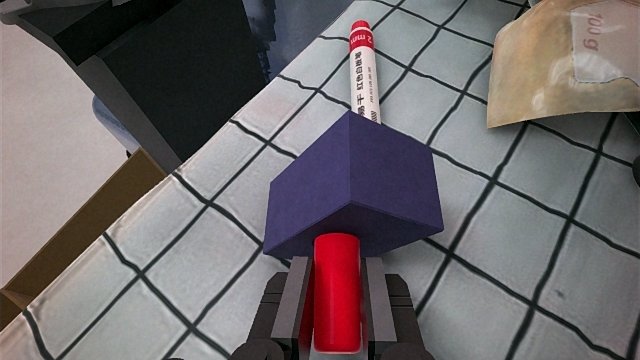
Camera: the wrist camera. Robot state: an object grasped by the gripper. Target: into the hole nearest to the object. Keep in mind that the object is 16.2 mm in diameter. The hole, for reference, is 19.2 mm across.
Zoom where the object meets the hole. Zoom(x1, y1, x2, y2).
zoom(230, 140, 450, 360)
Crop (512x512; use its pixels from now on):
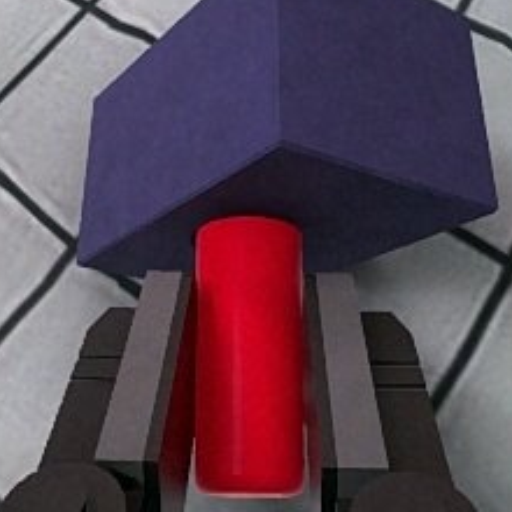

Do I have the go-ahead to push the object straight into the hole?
No. Shift the object 7 mm away from the viewer. Then slide it straight in.

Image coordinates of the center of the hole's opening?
(247, 241)

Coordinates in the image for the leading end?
(248, 234)

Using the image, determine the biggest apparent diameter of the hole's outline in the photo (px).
117

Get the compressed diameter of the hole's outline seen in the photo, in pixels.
39

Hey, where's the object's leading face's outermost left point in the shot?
(197, 234)

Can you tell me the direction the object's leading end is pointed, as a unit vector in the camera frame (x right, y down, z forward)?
[0.02, -0.87, 0.49]

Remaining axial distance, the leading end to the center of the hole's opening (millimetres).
1 mm
